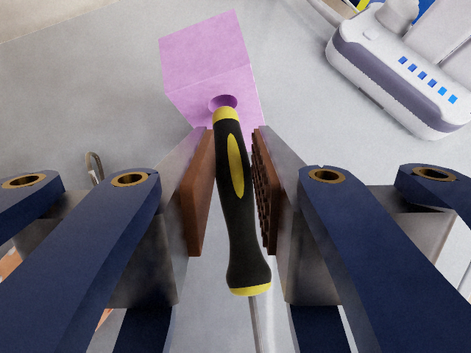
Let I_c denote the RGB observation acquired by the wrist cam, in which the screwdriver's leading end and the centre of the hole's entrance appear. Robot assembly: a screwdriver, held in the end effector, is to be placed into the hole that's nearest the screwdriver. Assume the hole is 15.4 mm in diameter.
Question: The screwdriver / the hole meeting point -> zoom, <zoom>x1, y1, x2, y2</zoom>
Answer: <zoom>160, 80, 300, 220</zoom>
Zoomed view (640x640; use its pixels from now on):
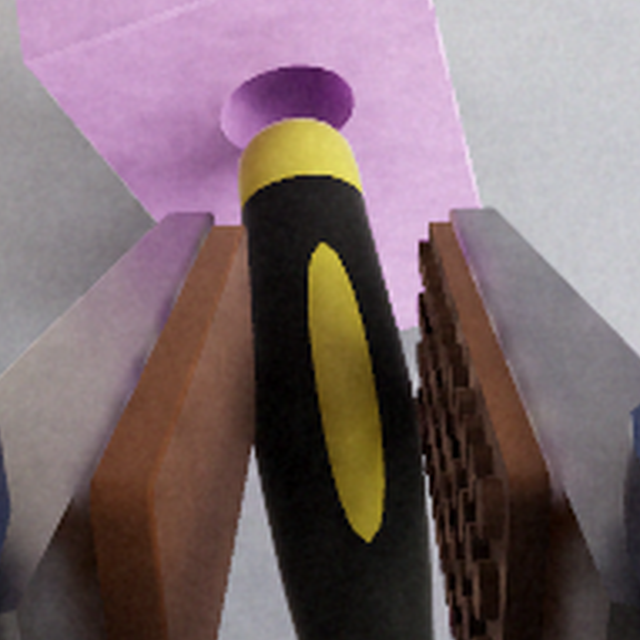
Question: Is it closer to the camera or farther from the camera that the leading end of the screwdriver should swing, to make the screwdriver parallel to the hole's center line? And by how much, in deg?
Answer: Closer, 1°
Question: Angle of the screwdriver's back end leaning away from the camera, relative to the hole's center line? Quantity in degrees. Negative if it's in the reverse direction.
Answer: -1
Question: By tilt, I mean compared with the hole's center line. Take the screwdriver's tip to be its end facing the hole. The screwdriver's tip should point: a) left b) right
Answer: a
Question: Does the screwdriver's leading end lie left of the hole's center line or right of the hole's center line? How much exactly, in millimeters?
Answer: 0 mm
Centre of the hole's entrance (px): [287, 112]
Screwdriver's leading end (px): [292, 140]
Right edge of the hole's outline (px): [354, 97]
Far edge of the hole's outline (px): [296, 152]
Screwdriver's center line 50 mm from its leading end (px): [357, 575]
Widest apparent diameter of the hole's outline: 136 px
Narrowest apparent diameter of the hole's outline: 86 px
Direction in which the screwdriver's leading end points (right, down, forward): [-0.14, -0.93, 0.35]
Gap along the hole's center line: 4 mm
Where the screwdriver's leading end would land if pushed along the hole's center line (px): [286, 112]
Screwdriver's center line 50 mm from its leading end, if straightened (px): [388, 571]
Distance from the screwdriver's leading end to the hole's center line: 0 mm
